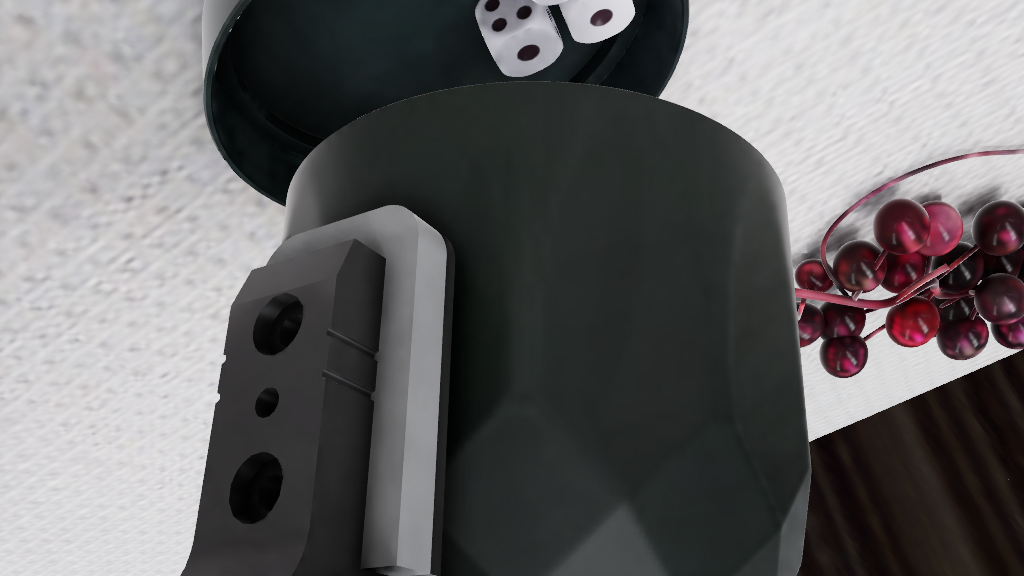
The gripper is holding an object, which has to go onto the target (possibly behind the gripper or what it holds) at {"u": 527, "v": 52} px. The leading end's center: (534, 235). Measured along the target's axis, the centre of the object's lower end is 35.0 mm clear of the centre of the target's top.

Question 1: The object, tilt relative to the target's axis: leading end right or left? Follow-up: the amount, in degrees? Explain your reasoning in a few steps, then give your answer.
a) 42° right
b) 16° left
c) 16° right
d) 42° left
Leading end at (534, 235)
30 mm back along its center line: (532, 424)
If it were straight, that would be at (594, 415)
The difference has a component of 61.1 px left
At about 7.2 px/mm, that's 61.1 / 7.2 = 8.5 mm
Its back end leans asin(8.5 / 30) = 16° that way, so its leading end points right
So: c

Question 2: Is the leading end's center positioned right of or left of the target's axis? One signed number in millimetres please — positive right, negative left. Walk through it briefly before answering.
Leading end at (534, 235), target at (527, 52)
Gap along the axis ≈ 35.0 mm
Pushed straight on, it lands at (477, 63)
Its miss has a component of 51.1 px left
Scale that way ≈ 5.92 px/mm
Offset = 51.1 / 5.92 = 8.6 mm
So: -8.6

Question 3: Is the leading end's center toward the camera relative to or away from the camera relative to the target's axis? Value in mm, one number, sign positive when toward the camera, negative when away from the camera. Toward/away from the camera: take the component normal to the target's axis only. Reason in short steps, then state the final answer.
Leading end at (534, 235), target at (527, 52)
Gap along the axis ≈ 35.0 mm
Pushed straight on, it lands at (477, 63)
Its miss has a component of 7.6 px toward the camera
Scale that way ≈ 3.84 px/mm
Offset = 7.6 / 3.84 = 2.0 mm
So: +2.0
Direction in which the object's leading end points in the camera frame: [0.02, -0.90, 0.44]
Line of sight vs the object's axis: 61°
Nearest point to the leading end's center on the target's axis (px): (590, 222)
